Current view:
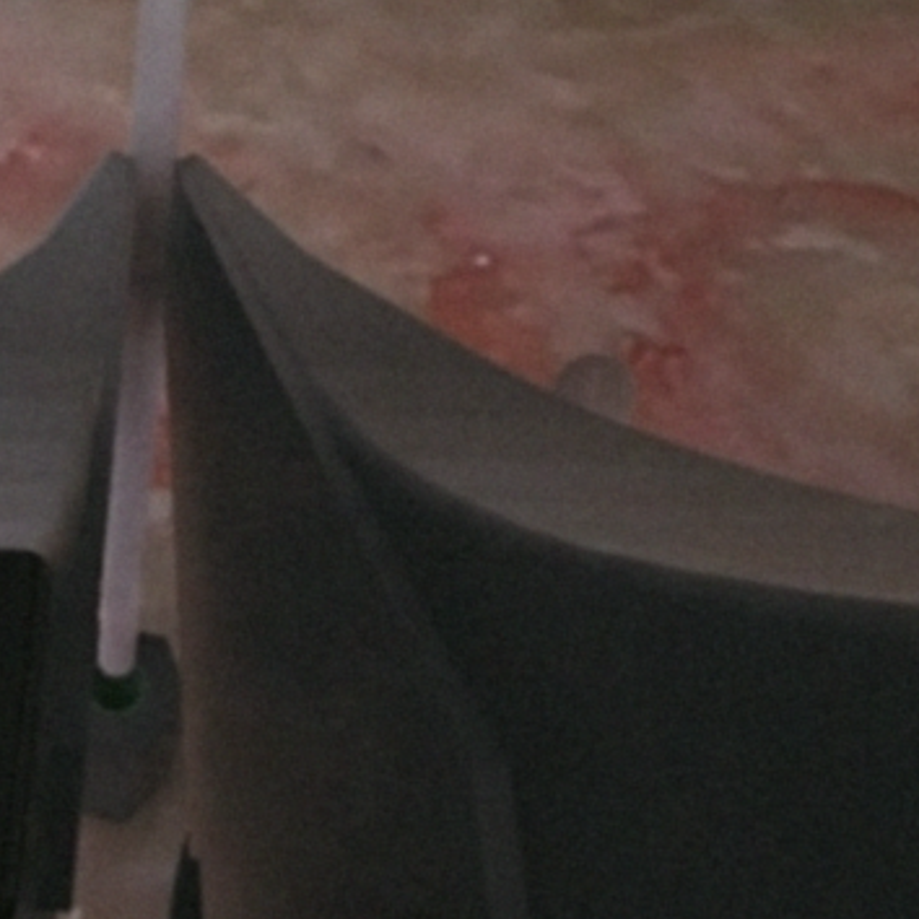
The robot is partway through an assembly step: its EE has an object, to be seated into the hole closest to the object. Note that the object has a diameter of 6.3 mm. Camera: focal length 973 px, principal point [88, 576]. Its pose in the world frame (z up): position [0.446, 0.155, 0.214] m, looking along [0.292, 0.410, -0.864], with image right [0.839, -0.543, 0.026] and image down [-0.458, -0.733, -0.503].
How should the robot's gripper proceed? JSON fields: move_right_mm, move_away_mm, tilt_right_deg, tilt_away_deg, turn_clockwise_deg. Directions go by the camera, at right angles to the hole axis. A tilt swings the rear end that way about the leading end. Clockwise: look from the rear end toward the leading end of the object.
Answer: {"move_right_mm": 0.3, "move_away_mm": 1.8, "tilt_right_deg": 2, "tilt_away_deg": -10, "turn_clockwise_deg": 0}
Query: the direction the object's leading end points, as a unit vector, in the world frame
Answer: [-0.09, -0.15, -0.99]
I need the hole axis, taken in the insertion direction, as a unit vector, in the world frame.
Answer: [0.00, 0.00, -1.00]
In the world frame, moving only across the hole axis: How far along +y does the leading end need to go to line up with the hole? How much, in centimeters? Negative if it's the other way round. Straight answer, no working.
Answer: 0.12
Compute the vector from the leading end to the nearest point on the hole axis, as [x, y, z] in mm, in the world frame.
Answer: [1.4, 1.2, 0.0]
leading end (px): [115, 668]
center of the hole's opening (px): [115, 685]
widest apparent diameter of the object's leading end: 30 px
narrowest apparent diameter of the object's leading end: 25 px
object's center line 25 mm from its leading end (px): [122, 578]
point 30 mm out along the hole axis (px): [124, 610]
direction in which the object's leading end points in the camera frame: [-0.02, 0.64, 0.77]
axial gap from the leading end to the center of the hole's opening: 1.12 cm
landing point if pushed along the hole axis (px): [112, 693]
